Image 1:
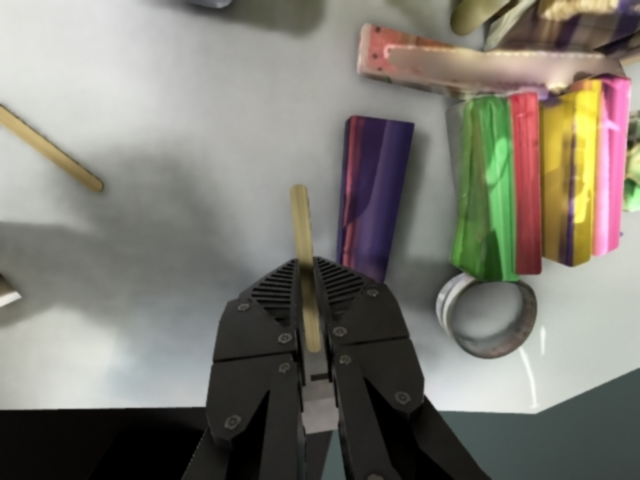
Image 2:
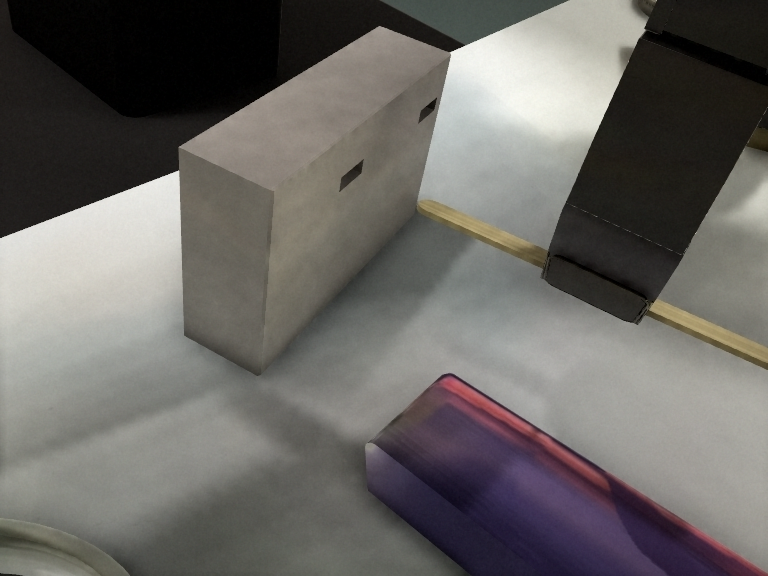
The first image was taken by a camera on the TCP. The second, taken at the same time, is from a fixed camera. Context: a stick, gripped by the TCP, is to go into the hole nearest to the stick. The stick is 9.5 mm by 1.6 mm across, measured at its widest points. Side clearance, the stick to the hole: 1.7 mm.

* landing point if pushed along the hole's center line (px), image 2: x=354, y=174
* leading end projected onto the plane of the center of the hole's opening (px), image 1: x=317, y=376
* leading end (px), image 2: x=419, y=203
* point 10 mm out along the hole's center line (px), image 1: x=318, y=365

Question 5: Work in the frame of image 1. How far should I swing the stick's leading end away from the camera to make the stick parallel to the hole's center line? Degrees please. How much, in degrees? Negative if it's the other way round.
-1
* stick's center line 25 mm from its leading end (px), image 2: x=498, y=238
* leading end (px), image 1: x=314, y=351

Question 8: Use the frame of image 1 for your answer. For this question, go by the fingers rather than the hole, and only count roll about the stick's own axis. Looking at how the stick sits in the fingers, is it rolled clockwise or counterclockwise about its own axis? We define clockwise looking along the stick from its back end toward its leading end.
clockwise

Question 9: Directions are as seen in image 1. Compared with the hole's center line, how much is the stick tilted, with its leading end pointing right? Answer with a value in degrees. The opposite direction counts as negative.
-1
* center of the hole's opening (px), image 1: x=319, y=376

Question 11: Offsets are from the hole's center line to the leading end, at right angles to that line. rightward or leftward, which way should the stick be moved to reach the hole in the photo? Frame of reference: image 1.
rightward
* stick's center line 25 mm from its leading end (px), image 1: x=311, y=320
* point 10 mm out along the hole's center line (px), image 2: x=381, y=188
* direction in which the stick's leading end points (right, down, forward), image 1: [0.07, 0.95, 0.31]
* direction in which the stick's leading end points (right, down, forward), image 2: [-0.86, -0.42, 0.28]

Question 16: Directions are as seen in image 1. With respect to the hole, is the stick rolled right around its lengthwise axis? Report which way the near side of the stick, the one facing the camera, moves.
no

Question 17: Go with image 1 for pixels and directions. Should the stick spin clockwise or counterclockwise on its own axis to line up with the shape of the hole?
counterclockwise
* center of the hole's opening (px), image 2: x=351, y=175

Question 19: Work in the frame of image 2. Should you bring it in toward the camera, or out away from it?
In toward the camera

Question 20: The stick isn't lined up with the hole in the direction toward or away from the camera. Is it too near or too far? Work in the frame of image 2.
Too far

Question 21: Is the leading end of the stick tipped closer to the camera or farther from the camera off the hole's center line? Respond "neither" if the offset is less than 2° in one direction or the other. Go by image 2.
neither
